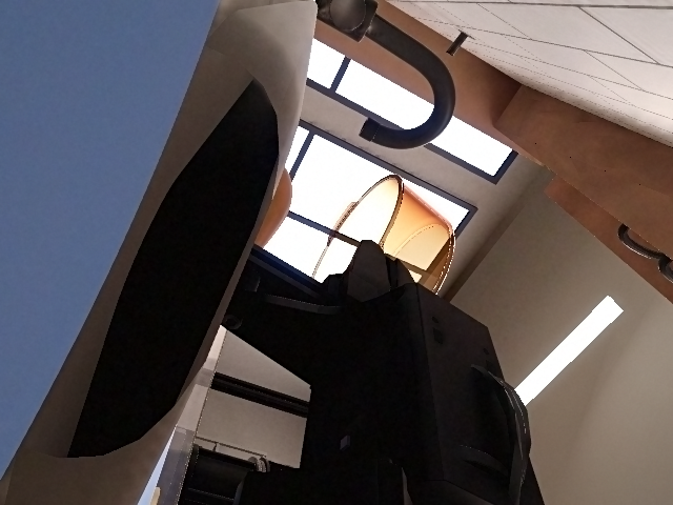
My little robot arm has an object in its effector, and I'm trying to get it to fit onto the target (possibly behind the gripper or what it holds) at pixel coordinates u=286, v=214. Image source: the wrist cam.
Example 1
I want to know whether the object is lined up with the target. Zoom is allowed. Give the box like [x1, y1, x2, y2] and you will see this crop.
[180, 140, 440, 400]
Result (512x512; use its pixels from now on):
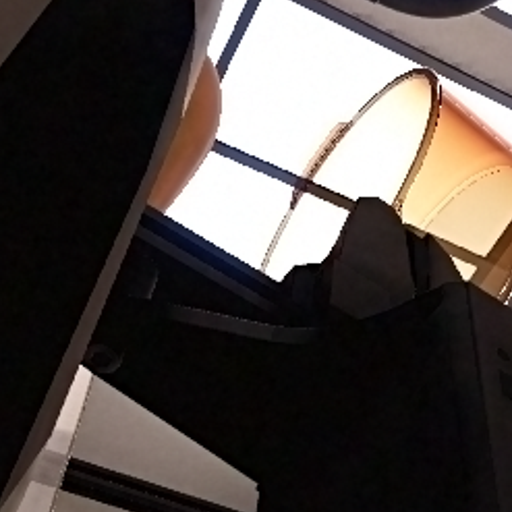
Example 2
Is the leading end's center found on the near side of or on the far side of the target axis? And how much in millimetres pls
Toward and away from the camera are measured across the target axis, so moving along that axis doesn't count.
Unclear from this view: probably between 14 mm to the near side and 5 mm to the far side. A closer look or another angle would help.
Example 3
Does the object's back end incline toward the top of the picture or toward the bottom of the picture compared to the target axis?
Down
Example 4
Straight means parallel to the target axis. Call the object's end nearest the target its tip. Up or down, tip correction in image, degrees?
Down 8.5°
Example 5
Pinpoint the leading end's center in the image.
(333, 203)
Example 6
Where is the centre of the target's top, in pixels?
(209, 147)
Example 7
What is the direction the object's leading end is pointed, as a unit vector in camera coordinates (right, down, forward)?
[-0.82, -0.51, -0.25]
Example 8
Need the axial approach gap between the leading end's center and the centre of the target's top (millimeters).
34
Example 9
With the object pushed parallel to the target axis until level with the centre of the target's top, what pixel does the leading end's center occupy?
(213, 151)
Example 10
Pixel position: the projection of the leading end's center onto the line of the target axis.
(325, 197)
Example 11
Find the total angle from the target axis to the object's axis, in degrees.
8.5
